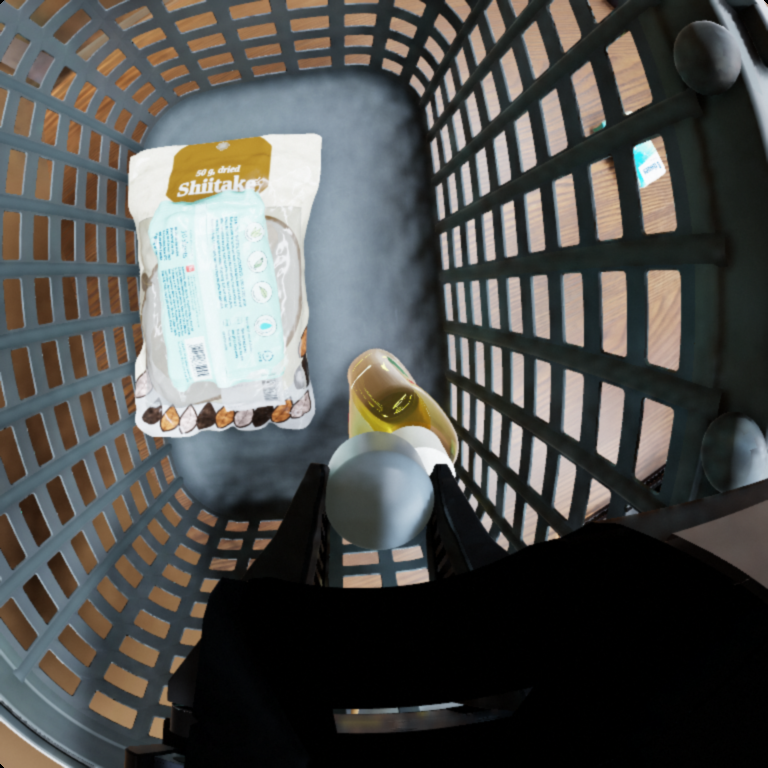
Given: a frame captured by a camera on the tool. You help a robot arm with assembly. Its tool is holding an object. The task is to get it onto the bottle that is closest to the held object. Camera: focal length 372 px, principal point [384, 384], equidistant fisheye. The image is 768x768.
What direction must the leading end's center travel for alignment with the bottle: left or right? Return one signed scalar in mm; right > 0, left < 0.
15.2

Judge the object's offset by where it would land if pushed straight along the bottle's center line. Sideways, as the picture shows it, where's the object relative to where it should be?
Too far left

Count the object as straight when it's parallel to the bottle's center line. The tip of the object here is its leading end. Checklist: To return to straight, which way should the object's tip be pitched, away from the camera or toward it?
The tip should be pitched 5° toward the camera.

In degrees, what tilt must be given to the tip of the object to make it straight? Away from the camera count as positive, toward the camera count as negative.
-5°

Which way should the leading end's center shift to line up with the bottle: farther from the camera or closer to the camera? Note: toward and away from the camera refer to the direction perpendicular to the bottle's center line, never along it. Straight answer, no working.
Farther
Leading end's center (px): [375, 477]
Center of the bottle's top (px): [420, 481]
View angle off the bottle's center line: 30°
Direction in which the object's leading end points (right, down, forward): [-0.08, -0.14, 0.99]
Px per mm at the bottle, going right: 2.7
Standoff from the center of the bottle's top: 7.0 mm
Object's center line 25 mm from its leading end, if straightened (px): [381, 517]
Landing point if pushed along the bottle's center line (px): [374, 468]
